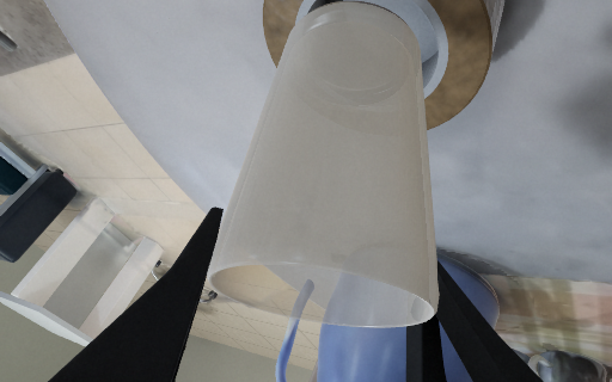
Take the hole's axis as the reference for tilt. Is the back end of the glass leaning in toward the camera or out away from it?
away
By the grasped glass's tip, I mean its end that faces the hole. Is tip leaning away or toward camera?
toward
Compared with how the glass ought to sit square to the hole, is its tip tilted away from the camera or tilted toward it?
Toward it
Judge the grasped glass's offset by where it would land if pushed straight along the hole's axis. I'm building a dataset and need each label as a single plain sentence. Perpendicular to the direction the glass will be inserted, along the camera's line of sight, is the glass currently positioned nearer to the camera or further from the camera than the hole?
It is positioned nearer to the camera.
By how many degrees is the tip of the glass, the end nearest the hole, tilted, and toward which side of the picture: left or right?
15° to the left
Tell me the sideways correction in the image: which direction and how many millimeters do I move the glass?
Right, 4.8 mm
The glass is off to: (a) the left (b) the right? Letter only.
a
